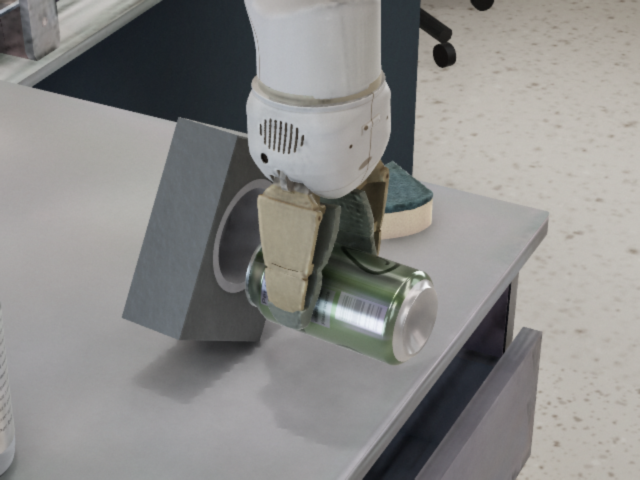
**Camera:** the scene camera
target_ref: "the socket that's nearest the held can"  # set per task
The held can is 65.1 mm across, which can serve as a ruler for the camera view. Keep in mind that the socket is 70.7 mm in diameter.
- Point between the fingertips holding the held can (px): (321, 304)
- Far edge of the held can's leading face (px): (284, 275)
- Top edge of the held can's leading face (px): (279, 232)
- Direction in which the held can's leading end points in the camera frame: [-0.84, -0.28, 0.46]
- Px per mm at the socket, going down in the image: 1.4
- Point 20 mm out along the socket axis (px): (271, 244)
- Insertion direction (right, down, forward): [-0.84, -0.28, 0.46]
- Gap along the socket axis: 3.20 cm
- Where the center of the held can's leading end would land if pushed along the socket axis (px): (228, 256)
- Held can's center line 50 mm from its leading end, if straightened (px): (328, 291)
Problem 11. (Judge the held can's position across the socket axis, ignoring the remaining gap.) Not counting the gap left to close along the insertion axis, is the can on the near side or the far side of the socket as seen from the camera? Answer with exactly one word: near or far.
near
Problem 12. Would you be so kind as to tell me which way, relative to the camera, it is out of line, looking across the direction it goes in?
Toward the camera
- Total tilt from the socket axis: 0°
